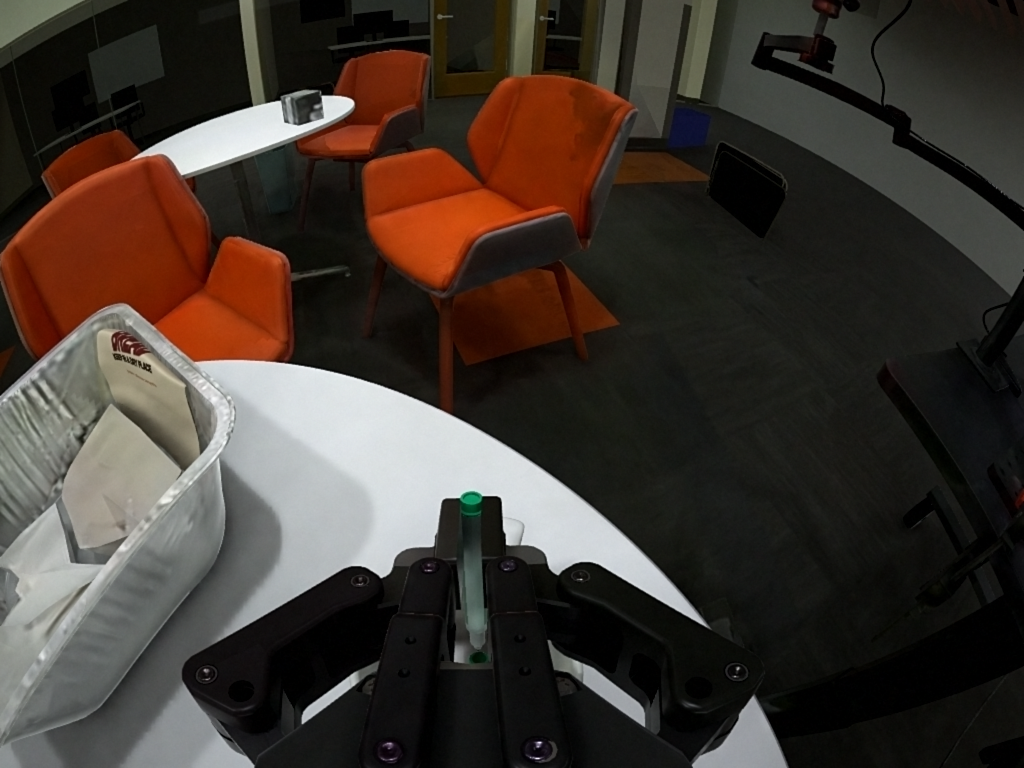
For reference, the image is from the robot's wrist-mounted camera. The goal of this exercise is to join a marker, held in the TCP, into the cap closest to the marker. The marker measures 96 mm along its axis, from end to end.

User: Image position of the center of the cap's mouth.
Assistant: (479, 658)
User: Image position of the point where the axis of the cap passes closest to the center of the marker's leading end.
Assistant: (478, 653)
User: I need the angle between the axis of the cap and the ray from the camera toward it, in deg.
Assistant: 40°
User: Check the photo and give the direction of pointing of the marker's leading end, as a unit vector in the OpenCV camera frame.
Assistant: [-0.02, 0.92, 0.39]
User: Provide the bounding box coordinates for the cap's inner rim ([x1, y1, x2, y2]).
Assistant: [471, 653, 486, 664]
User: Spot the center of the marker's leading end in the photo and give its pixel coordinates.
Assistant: (478, 650)
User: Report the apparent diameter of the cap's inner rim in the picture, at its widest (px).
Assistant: 15 px
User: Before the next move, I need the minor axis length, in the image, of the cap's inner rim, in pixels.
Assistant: 11 px
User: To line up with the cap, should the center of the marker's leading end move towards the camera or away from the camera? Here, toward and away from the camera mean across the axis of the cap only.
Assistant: towards
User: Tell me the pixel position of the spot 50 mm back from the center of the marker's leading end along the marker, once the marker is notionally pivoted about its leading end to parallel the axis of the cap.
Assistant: (474, 573)
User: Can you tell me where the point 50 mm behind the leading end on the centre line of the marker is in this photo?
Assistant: (474, 585)
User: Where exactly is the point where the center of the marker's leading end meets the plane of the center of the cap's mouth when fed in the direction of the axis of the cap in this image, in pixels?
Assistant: (478, 655)
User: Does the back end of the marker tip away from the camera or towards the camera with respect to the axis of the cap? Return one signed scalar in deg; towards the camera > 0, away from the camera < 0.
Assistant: +8
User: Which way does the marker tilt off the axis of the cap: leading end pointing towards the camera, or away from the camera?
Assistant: away
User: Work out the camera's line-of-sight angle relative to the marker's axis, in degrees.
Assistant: 33°
